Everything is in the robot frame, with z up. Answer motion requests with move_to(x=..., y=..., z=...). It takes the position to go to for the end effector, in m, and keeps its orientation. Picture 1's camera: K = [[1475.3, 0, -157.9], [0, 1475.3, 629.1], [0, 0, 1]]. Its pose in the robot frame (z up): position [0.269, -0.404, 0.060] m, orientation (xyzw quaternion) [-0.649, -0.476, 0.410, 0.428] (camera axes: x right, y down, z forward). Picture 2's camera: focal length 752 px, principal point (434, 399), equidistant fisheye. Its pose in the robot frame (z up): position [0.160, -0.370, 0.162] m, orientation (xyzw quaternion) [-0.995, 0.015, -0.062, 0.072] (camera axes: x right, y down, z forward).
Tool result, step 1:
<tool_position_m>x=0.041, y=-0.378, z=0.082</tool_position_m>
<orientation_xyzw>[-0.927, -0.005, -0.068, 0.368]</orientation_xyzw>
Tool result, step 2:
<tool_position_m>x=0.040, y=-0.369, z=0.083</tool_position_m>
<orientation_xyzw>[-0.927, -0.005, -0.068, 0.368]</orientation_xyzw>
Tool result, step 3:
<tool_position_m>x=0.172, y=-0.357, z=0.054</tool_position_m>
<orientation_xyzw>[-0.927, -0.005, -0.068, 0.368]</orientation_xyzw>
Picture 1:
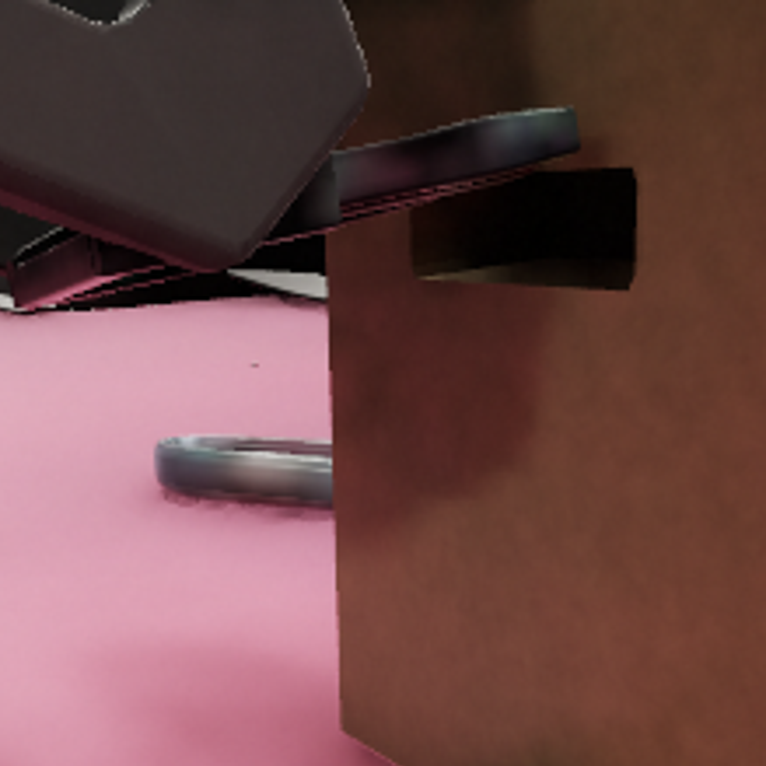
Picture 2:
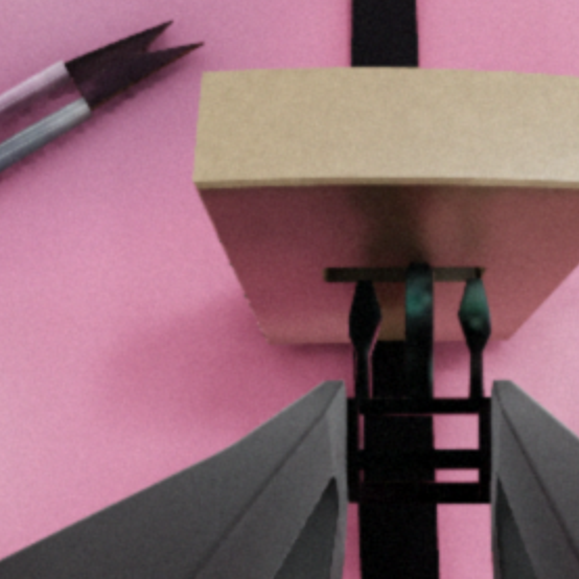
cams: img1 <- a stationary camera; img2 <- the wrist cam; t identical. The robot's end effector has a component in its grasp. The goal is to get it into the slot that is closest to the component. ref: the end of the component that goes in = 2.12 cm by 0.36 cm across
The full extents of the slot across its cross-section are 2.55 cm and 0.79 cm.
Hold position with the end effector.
move_to(x=0.172, y=-0.357, z=0.054)
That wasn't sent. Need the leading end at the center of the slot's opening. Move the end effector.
move_to(x=0.170, y=-0.357, z=0.049)
